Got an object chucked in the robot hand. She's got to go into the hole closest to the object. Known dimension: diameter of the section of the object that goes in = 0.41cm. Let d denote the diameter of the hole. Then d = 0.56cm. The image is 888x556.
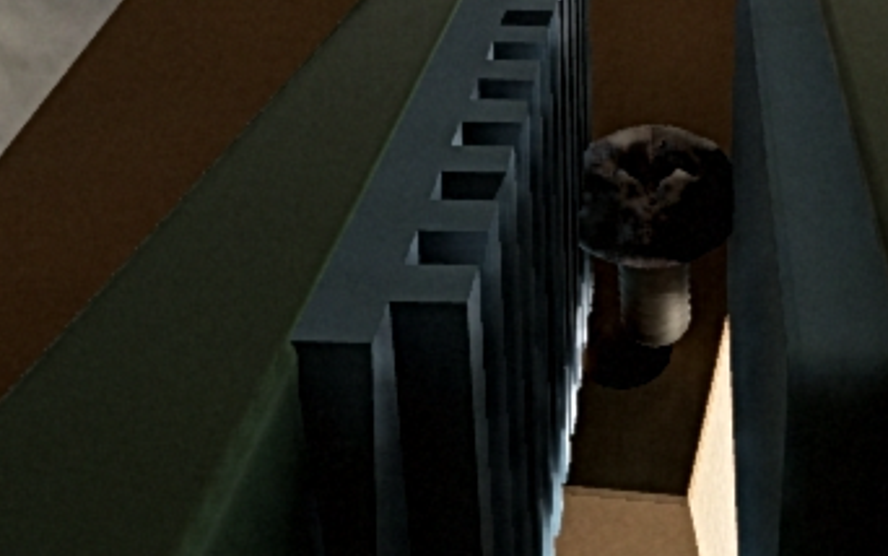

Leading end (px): (655, 323)
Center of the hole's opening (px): (626, 352)
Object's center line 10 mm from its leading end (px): (651, 208)
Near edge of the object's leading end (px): (661, 349)
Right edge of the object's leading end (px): (689, 318)
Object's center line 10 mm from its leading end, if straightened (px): (633, 207)
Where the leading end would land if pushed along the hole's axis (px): (659, 341)
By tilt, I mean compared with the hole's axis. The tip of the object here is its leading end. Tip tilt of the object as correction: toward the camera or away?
As correction, the tip should be tilted 2° toward the camera.
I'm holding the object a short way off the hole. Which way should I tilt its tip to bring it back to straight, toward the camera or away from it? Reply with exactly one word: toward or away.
toward
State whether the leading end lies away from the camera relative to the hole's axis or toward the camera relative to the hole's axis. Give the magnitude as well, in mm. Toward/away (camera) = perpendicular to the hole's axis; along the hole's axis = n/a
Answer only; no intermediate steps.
0 mm
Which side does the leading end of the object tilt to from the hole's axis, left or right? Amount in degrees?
Left, 6 degrees
